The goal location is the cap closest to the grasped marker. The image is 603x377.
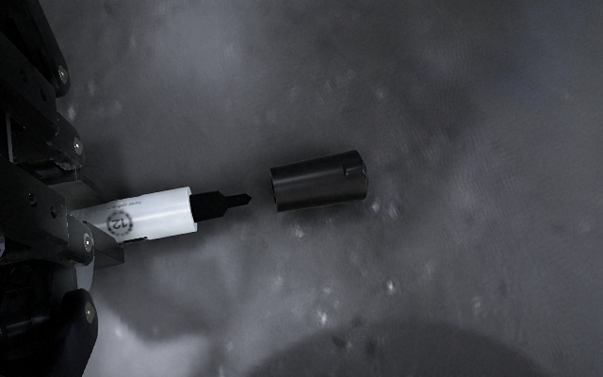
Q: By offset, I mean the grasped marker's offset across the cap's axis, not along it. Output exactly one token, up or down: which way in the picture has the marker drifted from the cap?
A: down

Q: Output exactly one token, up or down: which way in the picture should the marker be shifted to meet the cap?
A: up

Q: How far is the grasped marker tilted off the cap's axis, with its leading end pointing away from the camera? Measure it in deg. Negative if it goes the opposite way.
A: 1

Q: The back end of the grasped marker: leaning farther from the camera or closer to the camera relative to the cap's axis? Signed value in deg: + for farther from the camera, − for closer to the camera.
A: -1

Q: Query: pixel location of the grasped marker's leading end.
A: (252, 197)

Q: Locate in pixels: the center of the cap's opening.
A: (273, 190)

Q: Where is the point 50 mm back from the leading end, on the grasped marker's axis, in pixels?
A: (107, 224)

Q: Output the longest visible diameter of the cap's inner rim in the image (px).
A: 30 px

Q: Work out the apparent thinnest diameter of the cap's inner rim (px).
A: 1 px

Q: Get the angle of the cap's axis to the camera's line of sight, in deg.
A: 87 deg

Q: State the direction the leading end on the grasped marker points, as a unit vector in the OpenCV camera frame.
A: [0.98, -0.18, 0.11]

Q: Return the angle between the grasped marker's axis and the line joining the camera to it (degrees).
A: 89 deg

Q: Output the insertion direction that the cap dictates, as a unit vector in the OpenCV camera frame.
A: [0.98, -0.18, 0.10]

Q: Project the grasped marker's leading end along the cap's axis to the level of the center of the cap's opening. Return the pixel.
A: (274, 193)
